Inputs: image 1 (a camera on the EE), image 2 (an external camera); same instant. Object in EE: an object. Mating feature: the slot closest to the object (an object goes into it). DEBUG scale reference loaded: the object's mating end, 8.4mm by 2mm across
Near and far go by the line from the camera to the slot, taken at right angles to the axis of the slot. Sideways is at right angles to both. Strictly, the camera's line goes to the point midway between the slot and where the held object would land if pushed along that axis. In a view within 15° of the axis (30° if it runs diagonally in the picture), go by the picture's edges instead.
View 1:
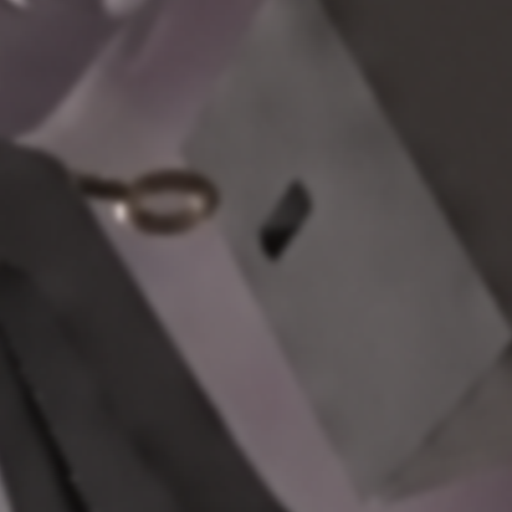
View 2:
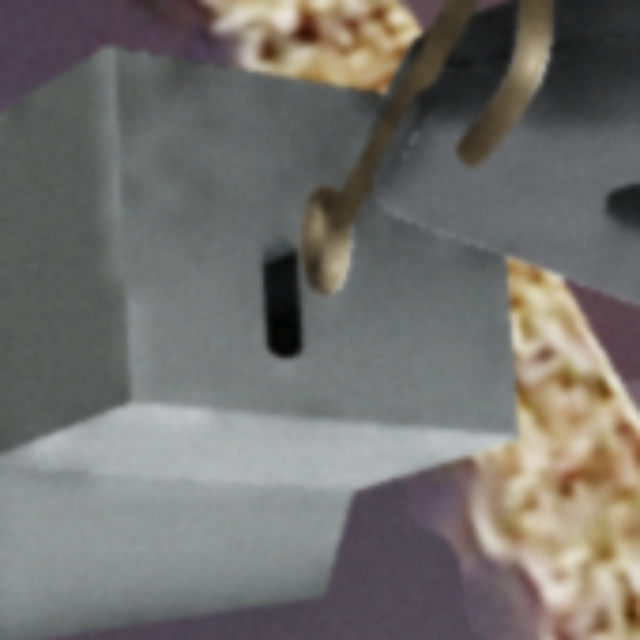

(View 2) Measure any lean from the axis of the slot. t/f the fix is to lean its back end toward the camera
false
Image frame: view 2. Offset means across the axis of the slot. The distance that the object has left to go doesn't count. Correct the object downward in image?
Yes
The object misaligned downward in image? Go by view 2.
No
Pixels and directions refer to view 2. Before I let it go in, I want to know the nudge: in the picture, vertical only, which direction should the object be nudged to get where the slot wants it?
Down
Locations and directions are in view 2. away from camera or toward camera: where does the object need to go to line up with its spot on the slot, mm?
away from camera, 1.1 mm
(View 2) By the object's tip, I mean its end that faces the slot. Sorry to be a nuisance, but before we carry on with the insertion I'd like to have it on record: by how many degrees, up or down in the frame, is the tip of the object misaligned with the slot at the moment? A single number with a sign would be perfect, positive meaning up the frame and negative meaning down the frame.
-16°
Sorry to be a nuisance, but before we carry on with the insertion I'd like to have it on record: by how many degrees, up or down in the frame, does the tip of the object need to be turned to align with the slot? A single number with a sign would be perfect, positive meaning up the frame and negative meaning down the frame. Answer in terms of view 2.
+16°
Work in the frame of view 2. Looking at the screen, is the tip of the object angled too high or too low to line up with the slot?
Too low
